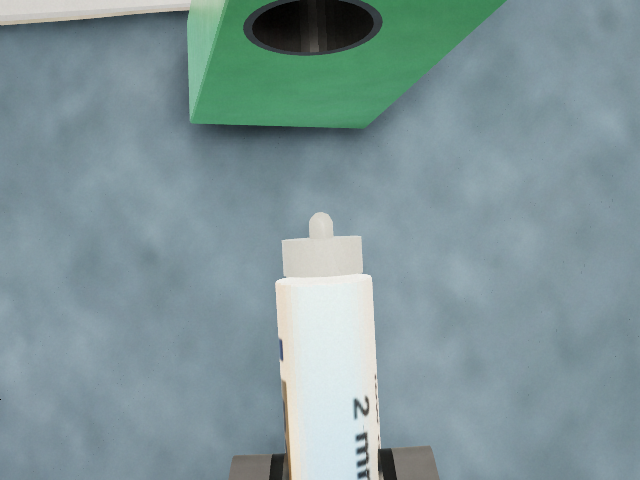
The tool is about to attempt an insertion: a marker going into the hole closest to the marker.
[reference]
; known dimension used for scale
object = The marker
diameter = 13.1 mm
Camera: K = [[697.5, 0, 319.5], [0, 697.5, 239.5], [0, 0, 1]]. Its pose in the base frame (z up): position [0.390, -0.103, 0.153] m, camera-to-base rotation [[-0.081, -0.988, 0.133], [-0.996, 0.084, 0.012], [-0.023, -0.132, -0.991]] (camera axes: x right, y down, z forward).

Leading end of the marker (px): (320, 212)
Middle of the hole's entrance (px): (313, 28)
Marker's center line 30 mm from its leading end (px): (331, 430)
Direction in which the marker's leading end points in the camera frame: [-0.05, -1.00, -0.04]
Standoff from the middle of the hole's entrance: 2.88 cm
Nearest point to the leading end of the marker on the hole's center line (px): (323, 218)
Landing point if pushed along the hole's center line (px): (309, 11)

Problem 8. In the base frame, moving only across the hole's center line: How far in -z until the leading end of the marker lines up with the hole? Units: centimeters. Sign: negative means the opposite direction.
0.54

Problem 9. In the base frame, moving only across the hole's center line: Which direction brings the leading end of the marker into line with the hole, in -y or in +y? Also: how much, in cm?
-y, 0.03 cm

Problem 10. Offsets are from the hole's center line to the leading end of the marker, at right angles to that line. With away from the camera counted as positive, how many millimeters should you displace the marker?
5.4 mm

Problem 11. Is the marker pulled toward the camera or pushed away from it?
pulled

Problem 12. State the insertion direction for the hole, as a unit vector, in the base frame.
[1.00, -0.03, 0.00]

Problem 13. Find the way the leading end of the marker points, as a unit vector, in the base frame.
[0.98, -0.03, 0.17]

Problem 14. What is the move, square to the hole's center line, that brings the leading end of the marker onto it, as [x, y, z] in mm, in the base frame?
[0.0, -0.3, -5.4]

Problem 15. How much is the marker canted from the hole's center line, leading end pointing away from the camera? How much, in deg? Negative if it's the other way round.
-10
